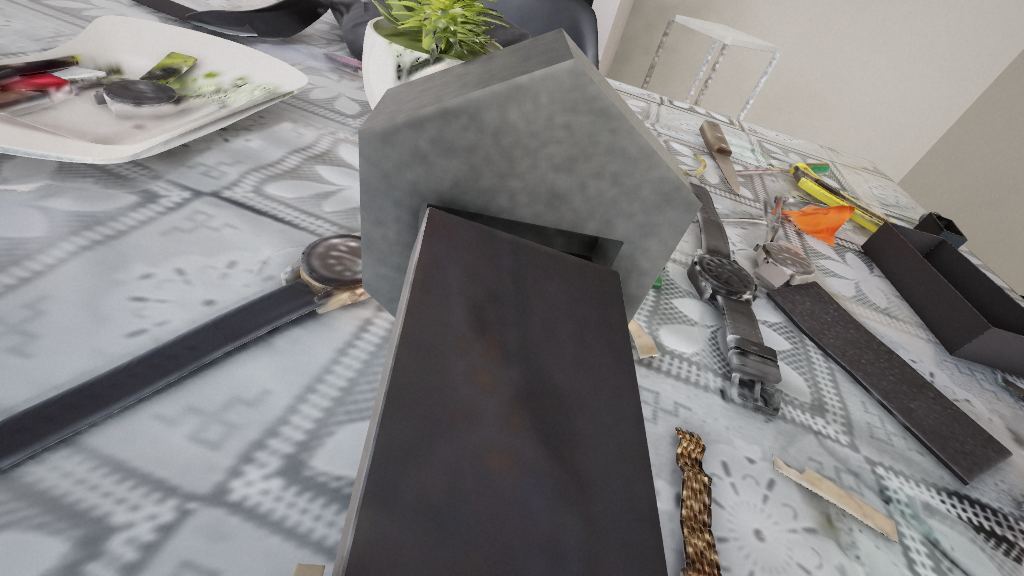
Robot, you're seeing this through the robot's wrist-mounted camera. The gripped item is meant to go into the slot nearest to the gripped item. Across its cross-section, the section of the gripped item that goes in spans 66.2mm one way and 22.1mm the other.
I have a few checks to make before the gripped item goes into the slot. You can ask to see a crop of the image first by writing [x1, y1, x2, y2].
[350, 6, 920, 576]
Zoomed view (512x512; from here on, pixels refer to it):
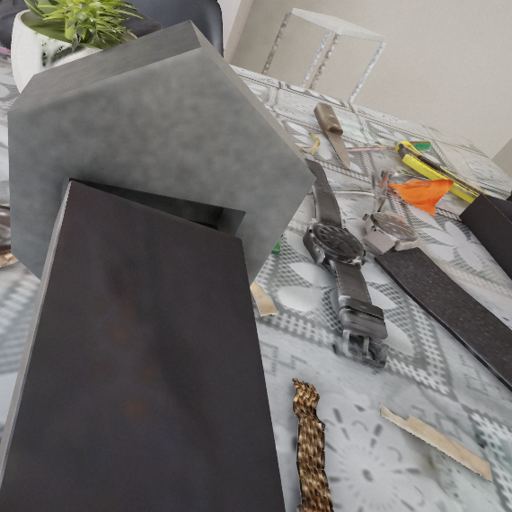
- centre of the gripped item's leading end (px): (150, 229)
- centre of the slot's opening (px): (150, 220)
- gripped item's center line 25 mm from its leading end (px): (146, 286)
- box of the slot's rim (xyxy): [58, 176, 246, 256]
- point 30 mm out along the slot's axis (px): (151, 277)
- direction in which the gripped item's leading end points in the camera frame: [0.05, -0.80, 0.60]
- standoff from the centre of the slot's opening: 0.0052 m
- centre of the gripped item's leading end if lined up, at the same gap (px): (150, 228)

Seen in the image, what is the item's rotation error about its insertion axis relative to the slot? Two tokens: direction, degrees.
clockwise 11

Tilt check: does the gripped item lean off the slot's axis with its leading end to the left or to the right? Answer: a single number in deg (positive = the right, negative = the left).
3

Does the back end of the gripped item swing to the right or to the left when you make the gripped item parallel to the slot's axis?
right

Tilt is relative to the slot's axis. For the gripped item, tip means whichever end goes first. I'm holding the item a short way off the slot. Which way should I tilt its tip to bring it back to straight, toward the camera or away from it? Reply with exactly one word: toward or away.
away

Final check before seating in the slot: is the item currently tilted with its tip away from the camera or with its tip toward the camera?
It is tilted with its tip 10° toward the camera.

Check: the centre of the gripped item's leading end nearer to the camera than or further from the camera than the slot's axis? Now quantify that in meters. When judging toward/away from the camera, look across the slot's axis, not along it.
0.0002 m further

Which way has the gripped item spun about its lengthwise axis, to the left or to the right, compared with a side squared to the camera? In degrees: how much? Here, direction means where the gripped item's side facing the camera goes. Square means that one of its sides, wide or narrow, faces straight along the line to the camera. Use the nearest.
22 deg right
